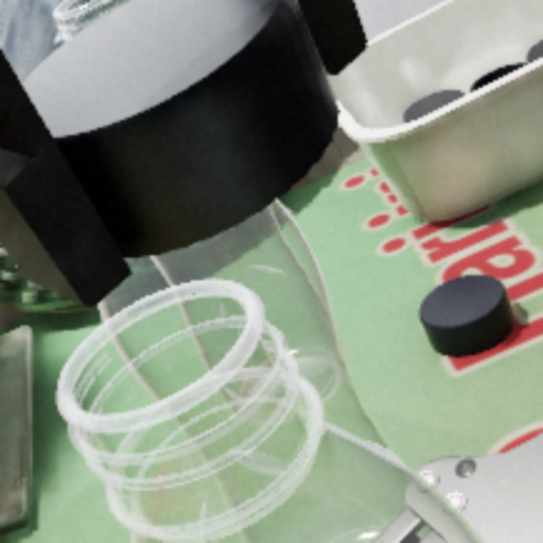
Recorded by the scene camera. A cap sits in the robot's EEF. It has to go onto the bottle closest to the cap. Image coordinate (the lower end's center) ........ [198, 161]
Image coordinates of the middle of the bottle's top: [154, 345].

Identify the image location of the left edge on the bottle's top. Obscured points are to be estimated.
[53, 399]

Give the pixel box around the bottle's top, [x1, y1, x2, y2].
[53, 276, 257, 424]

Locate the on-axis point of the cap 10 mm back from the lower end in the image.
[166, 99]

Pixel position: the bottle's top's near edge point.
[176, 401]

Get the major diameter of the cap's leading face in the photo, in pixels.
300

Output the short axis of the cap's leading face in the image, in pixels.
132

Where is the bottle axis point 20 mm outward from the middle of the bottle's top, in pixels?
[90, 234]

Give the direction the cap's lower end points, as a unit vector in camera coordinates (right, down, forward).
[0.42, 0.73, 0.54]

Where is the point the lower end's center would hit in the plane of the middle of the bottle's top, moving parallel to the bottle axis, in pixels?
[262, 291]

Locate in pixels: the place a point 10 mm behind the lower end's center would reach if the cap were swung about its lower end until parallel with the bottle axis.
[165, 97]

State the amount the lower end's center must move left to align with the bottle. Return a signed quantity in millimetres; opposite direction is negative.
18

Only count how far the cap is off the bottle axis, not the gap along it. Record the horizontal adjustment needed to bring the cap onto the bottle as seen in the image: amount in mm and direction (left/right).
18 mm left

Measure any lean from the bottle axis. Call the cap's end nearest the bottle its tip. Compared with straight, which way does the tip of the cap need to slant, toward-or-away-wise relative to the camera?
Toward the camera

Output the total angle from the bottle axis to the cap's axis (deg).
5.4
